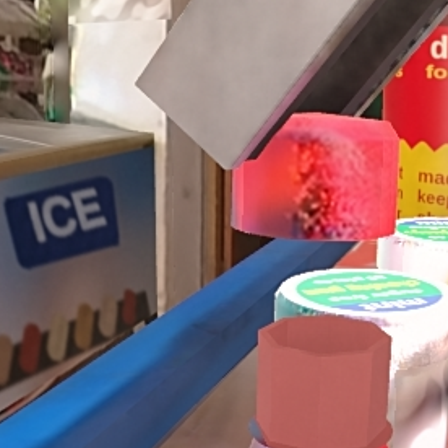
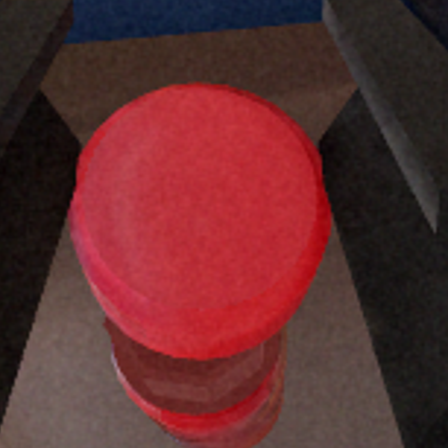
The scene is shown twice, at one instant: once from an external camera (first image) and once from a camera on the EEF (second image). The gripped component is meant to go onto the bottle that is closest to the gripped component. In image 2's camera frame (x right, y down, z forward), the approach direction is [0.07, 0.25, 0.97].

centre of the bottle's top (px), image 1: (325, 334)
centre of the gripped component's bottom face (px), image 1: (313, 229)
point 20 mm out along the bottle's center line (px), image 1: (328, 221)
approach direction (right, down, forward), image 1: [0.01, 0.97, 0.24]
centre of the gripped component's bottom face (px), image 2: (200, 245)
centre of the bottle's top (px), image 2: (186, 305)
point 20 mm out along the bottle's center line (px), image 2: (173, 269)
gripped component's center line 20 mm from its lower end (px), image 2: (199, 194)
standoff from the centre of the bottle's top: 17.8 mm
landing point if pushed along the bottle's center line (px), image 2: (208, 279)
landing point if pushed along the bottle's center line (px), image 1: (310, 326)
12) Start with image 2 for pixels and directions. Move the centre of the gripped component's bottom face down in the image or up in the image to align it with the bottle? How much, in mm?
down, 3.7 mm
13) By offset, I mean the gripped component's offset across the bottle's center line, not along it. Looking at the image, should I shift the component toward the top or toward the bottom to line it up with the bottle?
Shift it toward the bottom of the image.
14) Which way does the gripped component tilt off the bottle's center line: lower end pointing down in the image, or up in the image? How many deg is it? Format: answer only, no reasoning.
0.0°
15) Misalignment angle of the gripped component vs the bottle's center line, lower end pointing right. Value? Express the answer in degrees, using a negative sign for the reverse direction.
-3.7
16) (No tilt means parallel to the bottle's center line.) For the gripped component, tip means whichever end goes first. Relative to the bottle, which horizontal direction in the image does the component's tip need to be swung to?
Right
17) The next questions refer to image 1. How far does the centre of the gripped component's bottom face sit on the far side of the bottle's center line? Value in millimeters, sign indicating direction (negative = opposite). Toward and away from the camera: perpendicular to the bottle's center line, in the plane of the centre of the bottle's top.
+4.0
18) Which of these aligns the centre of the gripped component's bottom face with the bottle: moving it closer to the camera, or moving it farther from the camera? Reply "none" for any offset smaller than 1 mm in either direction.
closer
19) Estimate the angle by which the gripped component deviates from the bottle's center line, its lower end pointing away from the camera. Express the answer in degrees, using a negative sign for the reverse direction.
-3.5
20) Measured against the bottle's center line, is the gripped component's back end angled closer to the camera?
no
